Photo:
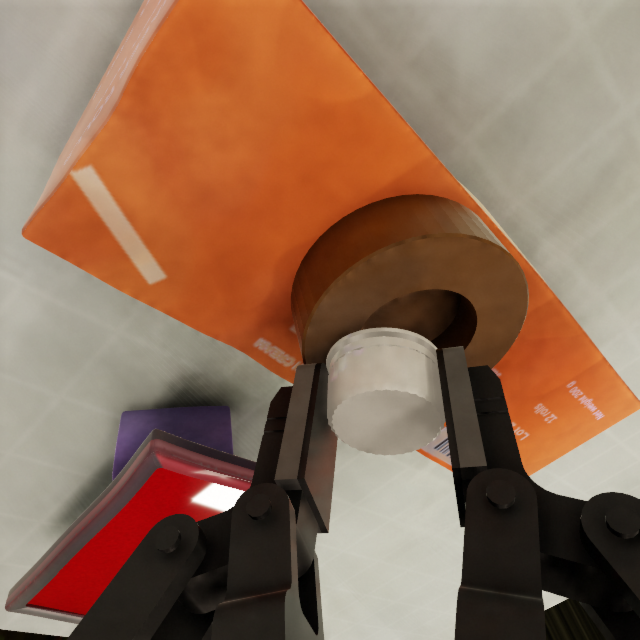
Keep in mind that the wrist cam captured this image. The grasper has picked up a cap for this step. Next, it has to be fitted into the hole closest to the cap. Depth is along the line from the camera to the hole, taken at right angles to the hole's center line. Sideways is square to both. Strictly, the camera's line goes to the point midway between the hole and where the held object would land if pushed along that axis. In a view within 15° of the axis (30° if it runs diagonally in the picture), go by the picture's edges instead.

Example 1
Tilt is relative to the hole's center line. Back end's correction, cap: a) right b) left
a

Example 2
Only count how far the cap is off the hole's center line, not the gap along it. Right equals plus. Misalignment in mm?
-12 mm

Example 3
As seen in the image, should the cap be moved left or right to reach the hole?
Right

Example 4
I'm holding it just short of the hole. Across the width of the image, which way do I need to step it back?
To the right.

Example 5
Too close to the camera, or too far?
Too far.

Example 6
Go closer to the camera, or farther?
Closer.

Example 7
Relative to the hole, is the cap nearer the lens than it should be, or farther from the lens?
Farther
